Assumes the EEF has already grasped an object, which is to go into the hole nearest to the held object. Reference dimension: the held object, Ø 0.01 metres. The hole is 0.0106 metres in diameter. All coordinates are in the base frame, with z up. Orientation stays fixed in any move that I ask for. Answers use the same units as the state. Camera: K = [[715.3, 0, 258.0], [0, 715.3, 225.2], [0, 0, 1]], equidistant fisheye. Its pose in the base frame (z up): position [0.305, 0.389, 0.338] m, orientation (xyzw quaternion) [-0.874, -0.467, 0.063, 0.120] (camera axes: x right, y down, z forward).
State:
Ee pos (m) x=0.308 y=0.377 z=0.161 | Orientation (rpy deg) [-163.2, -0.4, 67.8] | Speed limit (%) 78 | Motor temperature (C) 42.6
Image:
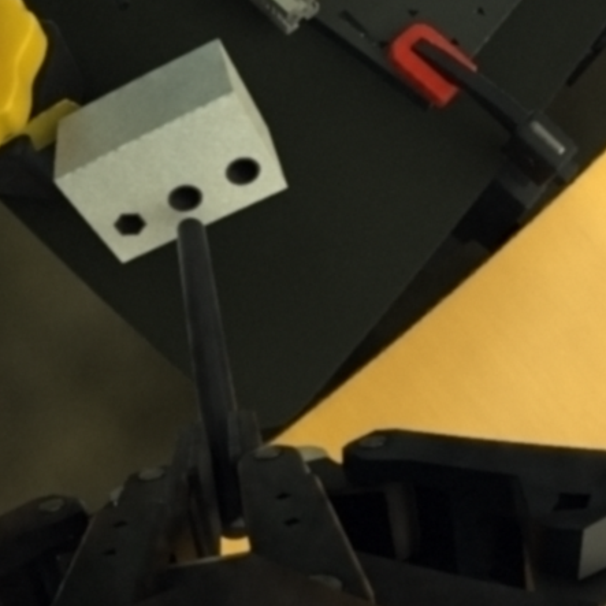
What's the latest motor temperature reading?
42.6 C
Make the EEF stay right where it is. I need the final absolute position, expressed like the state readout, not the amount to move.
x=0.308 y=0.377 z=0.161
